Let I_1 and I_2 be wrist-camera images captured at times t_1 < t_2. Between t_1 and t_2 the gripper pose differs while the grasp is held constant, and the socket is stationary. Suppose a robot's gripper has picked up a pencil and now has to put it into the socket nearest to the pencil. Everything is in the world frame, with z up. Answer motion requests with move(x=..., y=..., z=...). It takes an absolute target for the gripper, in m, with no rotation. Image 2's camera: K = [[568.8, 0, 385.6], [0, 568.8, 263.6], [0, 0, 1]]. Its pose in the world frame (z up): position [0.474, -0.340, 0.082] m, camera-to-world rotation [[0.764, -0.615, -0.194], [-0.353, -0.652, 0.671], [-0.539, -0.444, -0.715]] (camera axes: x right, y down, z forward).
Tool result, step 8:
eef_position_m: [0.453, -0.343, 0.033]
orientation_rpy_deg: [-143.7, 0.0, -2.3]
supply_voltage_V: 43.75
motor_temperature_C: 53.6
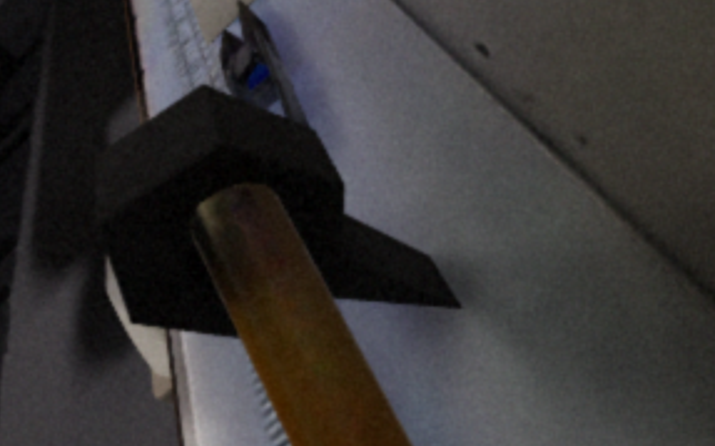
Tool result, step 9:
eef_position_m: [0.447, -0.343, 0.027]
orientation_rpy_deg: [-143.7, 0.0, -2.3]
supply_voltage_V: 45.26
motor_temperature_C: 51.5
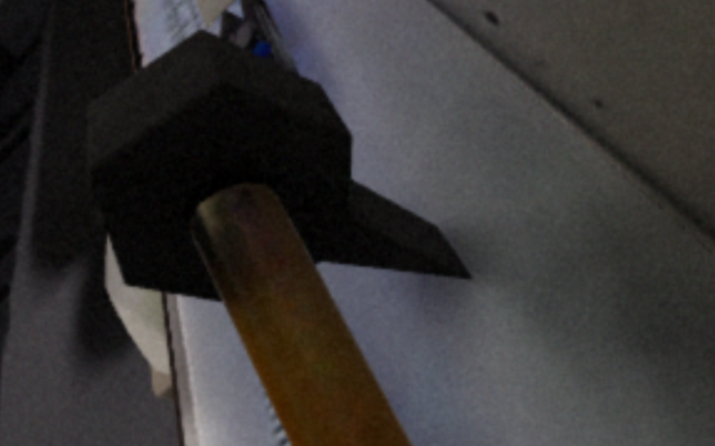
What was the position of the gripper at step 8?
[0.453, -0.343, 0.033]

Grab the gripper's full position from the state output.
[0.447, -0.343, 0.027]

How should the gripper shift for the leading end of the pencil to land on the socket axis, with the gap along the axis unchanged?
move(x=0.445, y=-0.343, z=0.023)
